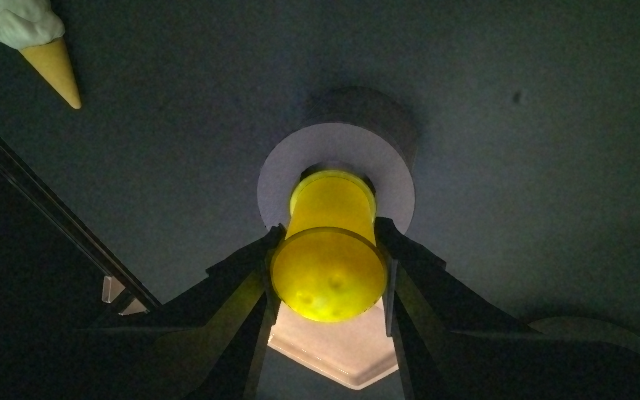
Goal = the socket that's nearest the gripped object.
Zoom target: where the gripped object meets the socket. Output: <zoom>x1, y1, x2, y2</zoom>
<zoom>230, 100, 460, 330</zoom>
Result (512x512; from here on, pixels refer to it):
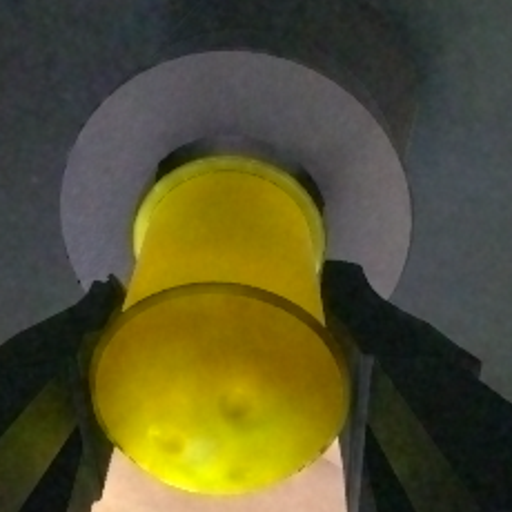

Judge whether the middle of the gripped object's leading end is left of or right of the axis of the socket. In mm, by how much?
0 mm

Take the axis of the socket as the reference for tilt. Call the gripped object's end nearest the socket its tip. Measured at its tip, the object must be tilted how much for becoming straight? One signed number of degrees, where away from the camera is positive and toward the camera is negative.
+3°

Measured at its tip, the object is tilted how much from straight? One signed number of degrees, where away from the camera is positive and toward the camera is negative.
-3°

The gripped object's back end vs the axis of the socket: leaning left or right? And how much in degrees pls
right, 5°

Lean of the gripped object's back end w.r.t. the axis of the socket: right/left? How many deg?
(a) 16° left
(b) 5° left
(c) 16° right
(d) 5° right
d

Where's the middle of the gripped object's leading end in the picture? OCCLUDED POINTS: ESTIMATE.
(228, 242)

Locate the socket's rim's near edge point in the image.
(252, 137)

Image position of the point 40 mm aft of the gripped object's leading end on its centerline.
(218, 390)

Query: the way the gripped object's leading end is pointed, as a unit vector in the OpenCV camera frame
[0.07, -0.45, 0.89]

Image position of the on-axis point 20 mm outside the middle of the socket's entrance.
(217, 278)

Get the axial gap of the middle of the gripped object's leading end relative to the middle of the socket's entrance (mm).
5 mm

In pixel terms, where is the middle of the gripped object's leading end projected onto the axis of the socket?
(226, 241)

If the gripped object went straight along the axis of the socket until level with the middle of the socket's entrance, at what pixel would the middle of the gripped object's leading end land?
(231, 230)

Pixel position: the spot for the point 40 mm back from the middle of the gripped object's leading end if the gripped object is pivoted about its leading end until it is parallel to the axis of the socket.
(196, 372)

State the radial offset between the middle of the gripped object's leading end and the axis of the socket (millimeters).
0 mm
